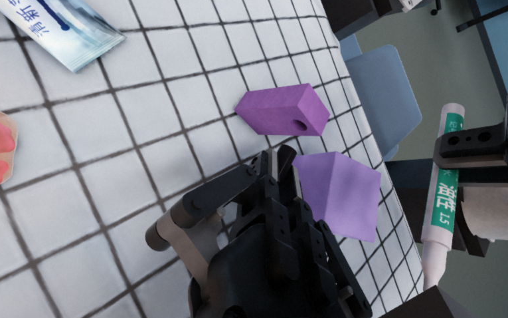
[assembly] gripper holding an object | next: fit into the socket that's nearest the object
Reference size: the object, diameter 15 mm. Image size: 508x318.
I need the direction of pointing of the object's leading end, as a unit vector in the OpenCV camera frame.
[0.41, -0.77, 0.49]
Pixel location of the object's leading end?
[288, 149]
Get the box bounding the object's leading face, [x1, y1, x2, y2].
[280, 143, 297, 154]
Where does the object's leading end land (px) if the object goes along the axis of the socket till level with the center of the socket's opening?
[301, 123]
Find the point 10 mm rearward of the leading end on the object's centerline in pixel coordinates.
[283, 160]
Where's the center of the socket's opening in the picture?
[298, 125]
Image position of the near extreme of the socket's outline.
[300, 121]
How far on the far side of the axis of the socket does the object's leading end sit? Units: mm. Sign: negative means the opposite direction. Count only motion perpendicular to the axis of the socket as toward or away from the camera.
-4.4
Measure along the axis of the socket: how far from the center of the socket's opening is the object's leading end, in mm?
26.2 mm
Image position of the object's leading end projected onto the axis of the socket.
[285, 150]
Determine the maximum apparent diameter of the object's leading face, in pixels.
19
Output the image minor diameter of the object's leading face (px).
7
